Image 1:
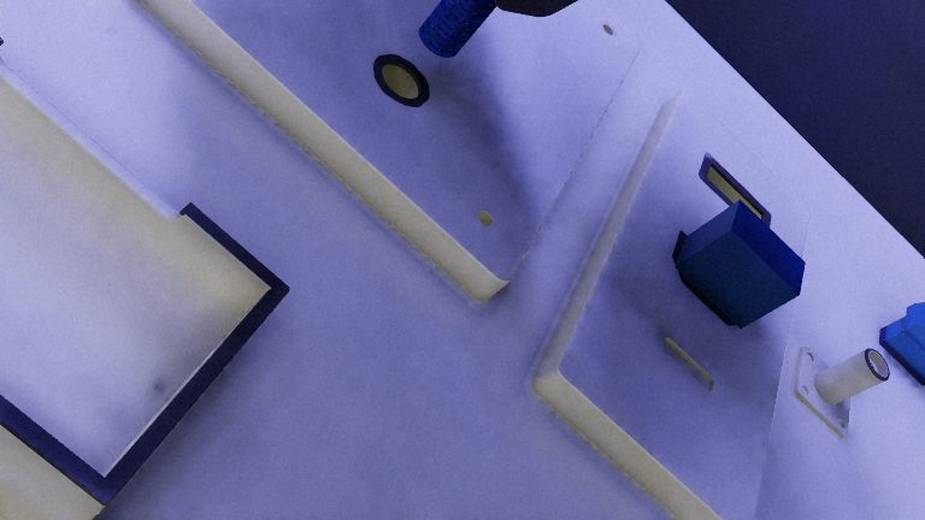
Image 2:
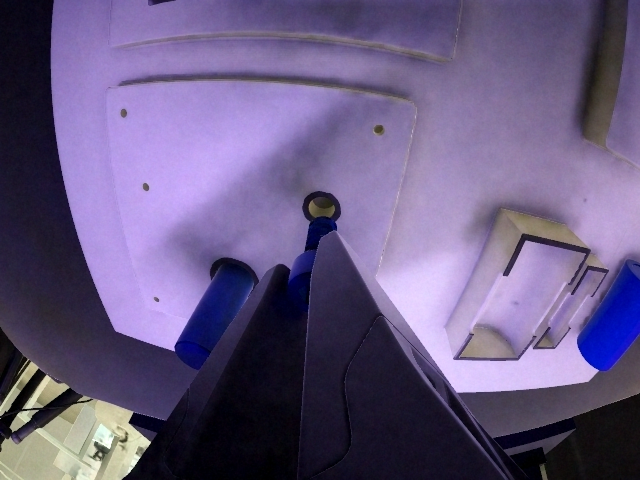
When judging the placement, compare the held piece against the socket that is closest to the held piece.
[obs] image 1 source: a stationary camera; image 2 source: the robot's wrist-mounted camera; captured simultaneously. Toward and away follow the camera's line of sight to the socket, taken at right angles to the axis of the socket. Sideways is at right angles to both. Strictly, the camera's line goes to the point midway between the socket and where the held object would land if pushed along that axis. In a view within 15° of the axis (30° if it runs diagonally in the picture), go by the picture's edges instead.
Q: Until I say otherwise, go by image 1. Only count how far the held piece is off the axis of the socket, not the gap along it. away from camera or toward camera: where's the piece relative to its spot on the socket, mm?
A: toward camera, 1.6 mm

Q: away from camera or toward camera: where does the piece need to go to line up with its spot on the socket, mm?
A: away from camera, 1.6 mm

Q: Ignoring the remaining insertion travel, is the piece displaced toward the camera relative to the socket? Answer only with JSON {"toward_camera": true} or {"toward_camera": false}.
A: {"toward_camera": true}
